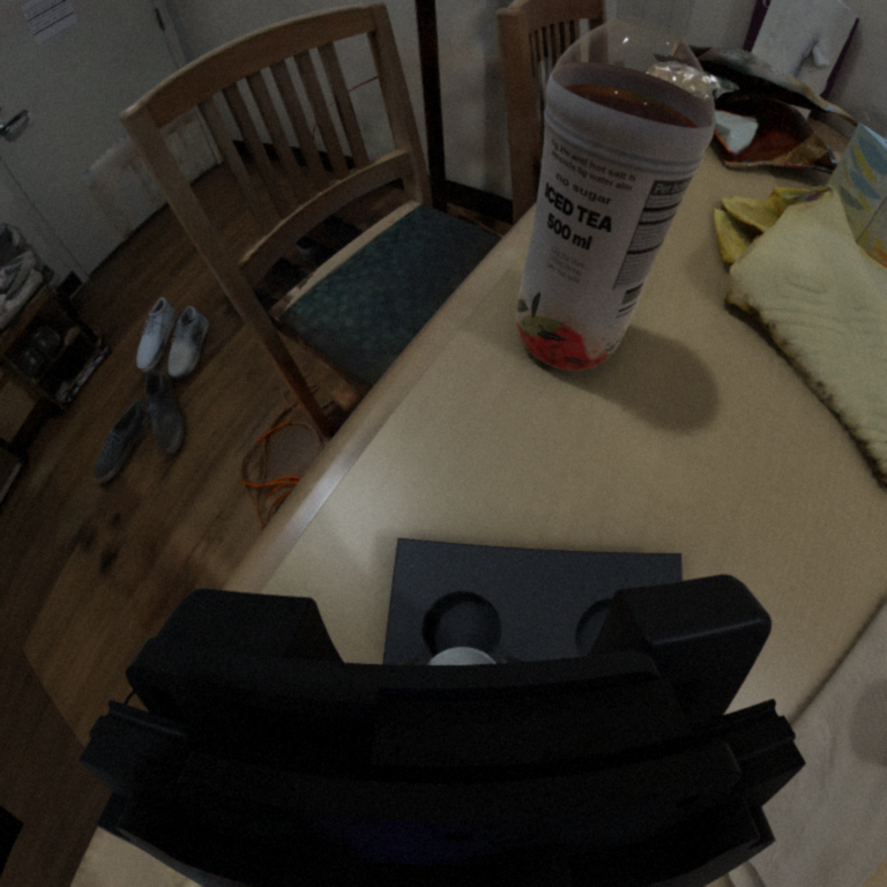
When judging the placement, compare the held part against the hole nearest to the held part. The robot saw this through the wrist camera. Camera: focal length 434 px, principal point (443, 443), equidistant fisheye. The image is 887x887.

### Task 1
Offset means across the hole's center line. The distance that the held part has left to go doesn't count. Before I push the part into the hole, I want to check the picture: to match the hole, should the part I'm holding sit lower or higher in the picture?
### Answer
higher
